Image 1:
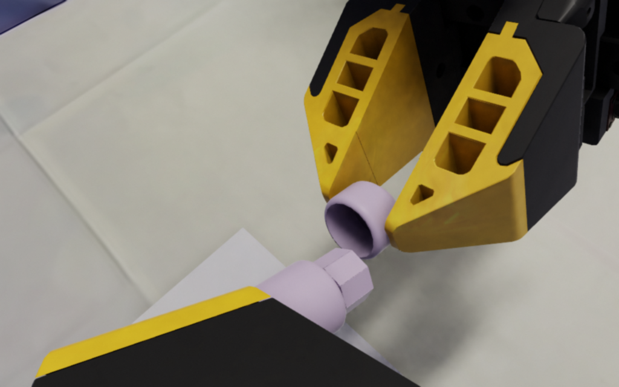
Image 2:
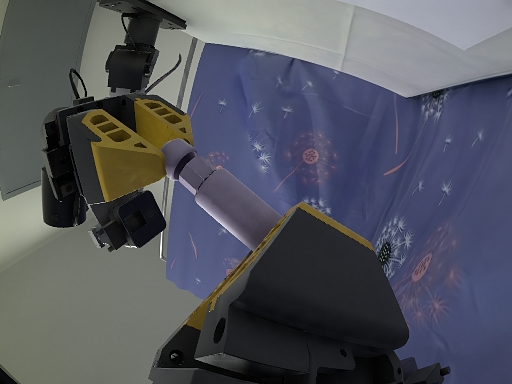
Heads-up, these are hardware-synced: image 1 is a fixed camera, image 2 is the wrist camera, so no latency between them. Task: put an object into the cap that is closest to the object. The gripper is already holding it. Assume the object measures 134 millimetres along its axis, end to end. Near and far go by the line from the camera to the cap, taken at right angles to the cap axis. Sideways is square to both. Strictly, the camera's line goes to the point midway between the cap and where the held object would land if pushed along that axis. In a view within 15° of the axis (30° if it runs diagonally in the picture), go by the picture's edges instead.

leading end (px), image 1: (350, 273)
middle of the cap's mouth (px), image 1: (348, 230)
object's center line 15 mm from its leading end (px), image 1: (313, 299)
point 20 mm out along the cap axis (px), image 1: (301, 267)
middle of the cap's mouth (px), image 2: (185, 165)
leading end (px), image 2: (190, 168)
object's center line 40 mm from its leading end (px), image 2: (251, 221)
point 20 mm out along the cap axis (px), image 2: (212, 186)
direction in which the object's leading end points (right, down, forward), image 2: [-0.77, -0.64, 0.06]
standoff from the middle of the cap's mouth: 7.9 mm
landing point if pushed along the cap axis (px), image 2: (179, 160)
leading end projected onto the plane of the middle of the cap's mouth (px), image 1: (368, 258)

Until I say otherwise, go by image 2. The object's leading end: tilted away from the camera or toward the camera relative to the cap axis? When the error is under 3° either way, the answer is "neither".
toward

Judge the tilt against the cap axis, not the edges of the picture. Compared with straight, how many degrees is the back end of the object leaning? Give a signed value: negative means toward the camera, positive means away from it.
+5°

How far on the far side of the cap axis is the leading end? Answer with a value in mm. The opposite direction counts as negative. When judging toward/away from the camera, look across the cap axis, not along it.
-10.0

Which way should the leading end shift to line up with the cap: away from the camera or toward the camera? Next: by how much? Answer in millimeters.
away, 10.0 mm

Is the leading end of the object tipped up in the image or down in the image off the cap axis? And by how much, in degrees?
up, 4°
